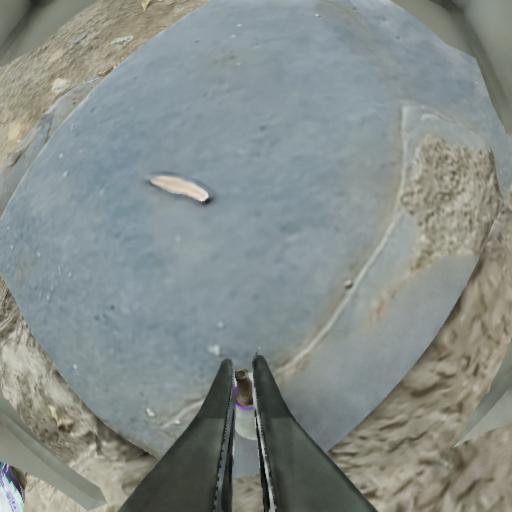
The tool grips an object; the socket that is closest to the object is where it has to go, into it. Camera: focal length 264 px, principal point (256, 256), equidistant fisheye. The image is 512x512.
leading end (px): (248, 397)
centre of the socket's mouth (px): (247, 394)
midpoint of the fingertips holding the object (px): (243, 366)
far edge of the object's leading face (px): (245, 388)
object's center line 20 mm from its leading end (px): (241, 376)
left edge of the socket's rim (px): (232, 398)
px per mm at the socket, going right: 2.0
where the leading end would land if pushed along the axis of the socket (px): (251, 408)
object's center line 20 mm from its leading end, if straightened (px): (241, 376)
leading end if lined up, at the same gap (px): (244, 383)

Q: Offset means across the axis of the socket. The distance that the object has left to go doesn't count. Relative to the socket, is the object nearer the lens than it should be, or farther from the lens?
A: Nearer

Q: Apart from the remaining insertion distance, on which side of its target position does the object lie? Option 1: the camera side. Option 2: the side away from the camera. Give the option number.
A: 1
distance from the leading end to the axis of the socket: 8.3 mm
